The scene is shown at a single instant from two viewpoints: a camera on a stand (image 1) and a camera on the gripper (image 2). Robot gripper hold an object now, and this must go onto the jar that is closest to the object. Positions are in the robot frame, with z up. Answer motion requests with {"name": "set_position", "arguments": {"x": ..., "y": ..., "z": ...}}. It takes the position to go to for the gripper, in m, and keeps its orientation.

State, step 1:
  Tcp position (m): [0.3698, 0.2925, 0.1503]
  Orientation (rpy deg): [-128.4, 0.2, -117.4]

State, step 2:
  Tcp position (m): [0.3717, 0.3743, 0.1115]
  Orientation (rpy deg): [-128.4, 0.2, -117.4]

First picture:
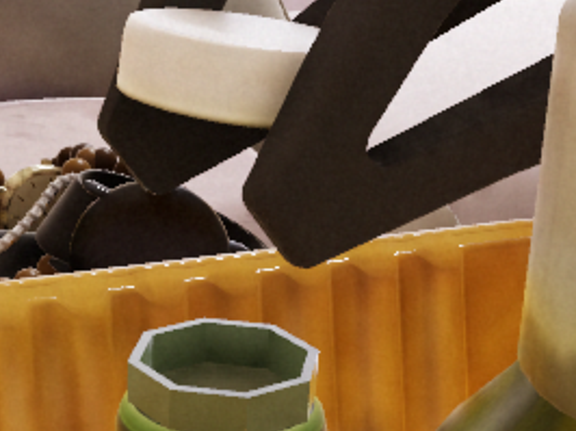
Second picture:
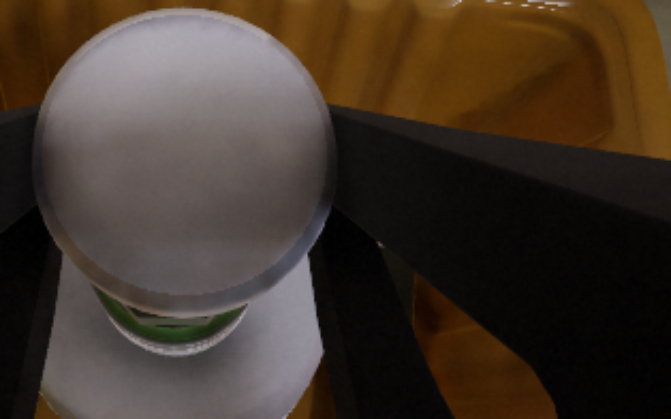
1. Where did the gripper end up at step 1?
[0.3698, 0.2925, 0.1503]
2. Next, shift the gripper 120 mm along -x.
{"name": "set_position", "arguments": {"x": 0.2517, "y": 0.3743, "z": 0.1115}}
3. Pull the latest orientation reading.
[-128.4, 0.2, -117.4]
